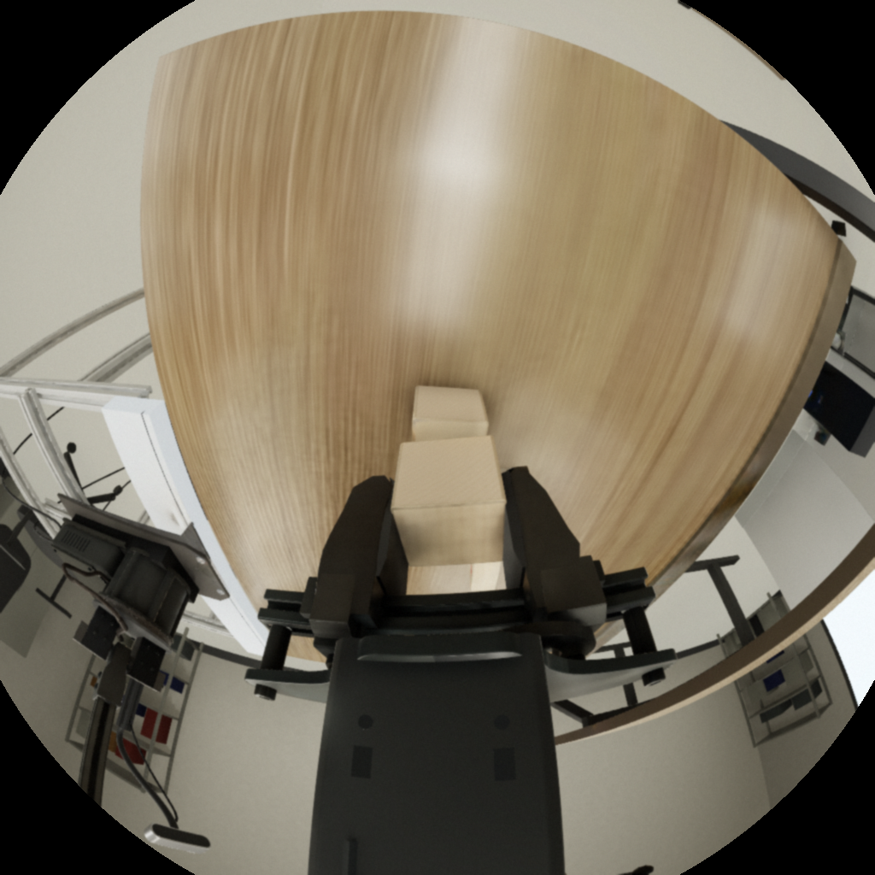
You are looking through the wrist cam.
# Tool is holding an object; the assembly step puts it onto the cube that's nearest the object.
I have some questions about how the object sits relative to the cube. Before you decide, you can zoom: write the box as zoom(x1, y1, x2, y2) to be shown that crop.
zoom(340, 330, 580, 570)
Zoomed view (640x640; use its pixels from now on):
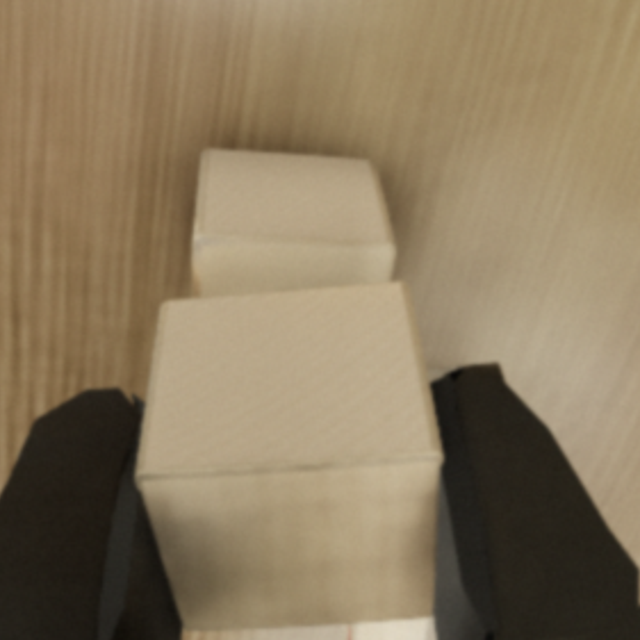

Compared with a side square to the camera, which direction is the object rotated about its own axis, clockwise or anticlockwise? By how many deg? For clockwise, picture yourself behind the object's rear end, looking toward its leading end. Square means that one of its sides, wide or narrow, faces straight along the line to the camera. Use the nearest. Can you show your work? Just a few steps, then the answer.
Across its leading end, its midline runs from (179, 389) to (411, 370)
Square to the camera, that would run from (178, 384) to (411, 375)
So it's rolled about 3° anticlockwise
Final answer: anticlockwise, 3 degrees

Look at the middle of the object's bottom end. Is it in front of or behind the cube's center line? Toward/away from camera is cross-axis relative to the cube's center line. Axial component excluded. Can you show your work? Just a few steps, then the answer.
Leading end at (295, 380), cube at (288, 319)
Gap along the axis ≈ 25.2 mm
Pushed straight on, it lands at (288, 271)
Its miss has a component of 47.2 px toward the viewer
Scale that way ≈ 5.14 px/mm
Offset = 47.2 / 5.14 = 9.2 mm
Final answer: in front

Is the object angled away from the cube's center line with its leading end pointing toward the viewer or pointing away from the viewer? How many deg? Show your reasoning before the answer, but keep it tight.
If it were straight, the object would be seen about 42° from end-on
It's seen about 42° from end-on
Its rear end leans 42 - 42 = 0°
Final answer: 0 degrees

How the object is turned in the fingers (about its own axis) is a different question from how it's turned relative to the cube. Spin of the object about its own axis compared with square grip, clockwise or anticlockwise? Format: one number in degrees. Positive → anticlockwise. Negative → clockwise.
0

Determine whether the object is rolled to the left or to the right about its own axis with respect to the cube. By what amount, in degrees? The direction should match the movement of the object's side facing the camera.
left, 10 degrees

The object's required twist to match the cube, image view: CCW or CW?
CW

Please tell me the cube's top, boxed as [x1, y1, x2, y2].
[188, 236, 399, 391]

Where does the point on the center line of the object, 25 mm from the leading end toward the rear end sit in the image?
(300, 527)

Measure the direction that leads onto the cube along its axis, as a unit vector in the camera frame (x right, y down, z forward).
[-0.01, -0.58, 0.81]

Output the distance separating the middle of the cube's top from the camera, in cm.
14.7 cm

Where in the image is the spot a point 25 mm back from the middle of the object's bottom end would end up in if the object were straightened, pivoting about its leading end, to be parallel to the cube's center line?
(303, 526)

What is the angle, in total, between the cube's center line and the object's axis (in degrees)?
1 degree
